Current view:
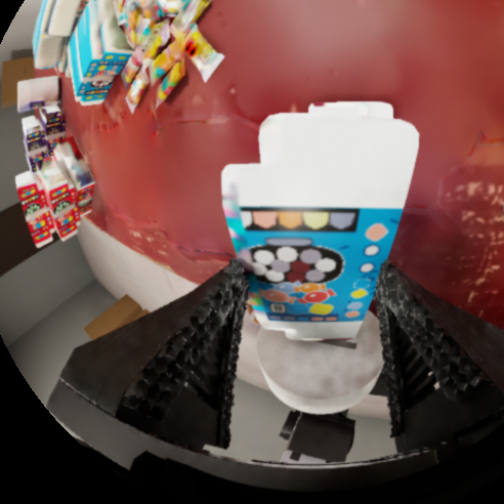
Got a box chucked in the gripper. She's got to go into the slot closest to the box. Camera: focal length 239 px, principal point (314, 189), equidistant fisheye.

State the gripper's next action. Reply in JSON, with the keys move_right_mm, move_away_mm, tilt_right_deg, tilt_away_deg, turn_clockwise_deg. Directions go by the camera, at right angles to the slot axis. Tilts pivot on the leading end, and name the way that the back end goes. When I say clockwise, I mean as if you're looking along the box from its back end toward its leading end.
{"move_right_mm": 0.5, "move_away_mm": 0.7, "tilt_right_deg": -3, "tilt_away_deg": 12, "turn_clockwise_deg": 18}
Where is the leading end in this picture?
(321, 338)
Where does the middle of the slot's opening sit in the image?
(321, 339)
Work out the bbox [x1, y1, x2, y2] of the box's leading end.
[289, 335, 352, 339]
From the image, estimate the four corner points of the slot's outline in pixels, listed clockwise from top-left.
(290, 328), (357, 343), (355, 349), (287, 334)
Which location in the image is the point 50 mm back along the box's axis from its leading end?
(326, 300)
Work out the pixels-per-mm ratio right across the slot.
1.5
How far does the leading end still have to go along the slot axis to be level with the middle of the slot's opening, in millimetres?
2.6 mm
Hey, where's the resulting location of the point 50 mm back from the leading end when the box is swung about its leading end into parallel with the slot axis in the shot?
(320, 284)
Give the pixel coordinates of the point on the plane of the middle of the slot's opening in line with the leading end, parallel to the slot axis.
(321, 340)
